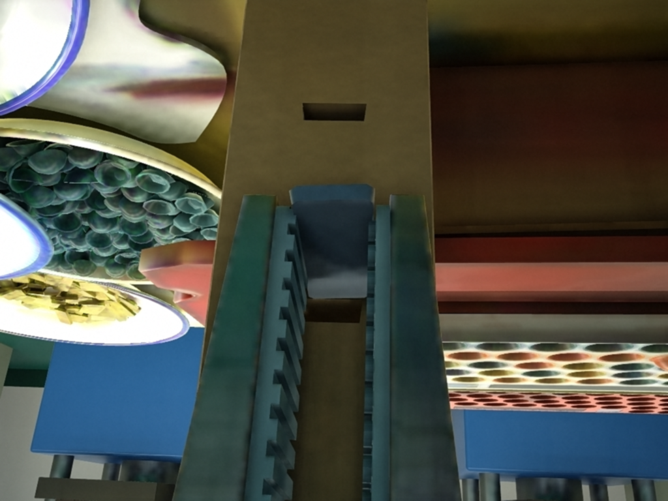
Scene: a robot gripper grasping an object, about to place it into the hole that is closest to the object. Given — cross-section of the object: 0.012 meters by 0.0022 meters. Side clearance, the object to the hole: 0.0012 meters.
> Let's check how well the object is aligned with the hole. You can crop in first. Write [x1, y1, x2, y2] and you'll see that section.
[220, 160, 450, 390]
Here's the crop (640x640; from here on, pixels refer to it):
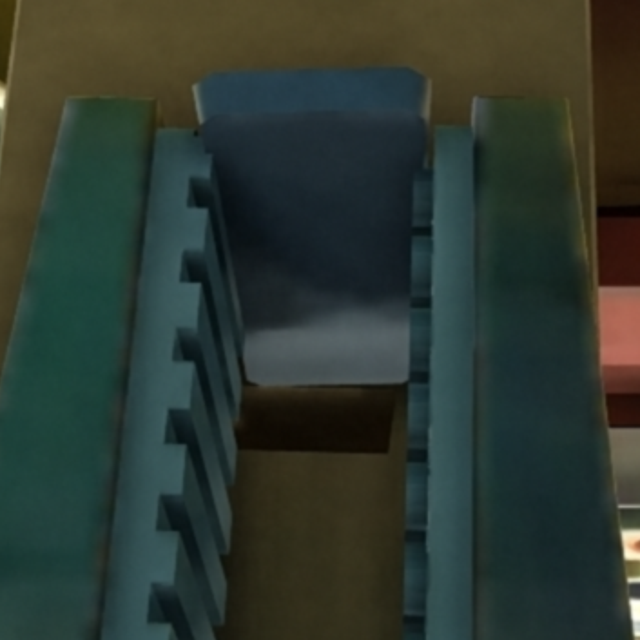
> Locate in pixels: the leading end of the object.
(331, 372)
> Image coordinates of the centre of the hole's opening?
(291, 418)
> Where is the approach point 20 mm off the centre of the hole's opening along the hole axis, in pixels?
(276, 316)
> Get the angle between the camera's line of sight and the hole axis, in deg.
17.6 degrees
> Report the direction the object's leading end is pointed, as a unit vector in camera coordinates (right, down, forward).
[0.04, 0.47, 0.88]
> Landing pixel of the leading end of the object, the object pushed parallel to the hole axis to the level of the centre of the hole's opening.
(333, 394)
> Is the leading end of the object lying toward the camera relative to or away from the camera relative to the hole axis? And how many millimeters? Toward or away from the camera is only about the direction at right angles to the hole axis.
Away, 1 mm
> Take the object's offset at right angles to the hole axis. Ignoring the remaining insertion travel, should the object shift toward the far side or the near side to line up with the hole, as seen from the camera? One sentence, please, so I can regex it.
It should shift toward the near side.
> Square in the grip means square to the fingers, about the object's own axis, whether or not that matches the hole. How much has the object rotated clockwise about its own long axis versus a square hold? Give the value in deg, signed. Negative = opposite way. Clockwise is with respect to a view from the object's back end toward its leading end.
-3.0
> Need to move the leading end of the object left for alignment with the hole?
Yes
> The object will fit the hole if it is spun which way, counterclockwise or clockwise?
clockwise
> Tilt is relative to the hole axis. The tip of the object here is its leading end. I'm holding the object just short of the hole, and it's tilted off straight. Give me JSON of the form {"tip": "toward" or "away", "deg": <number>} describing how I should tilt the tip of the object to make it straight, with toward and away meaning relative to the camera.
{"tip": "away", "deg": 5.0}
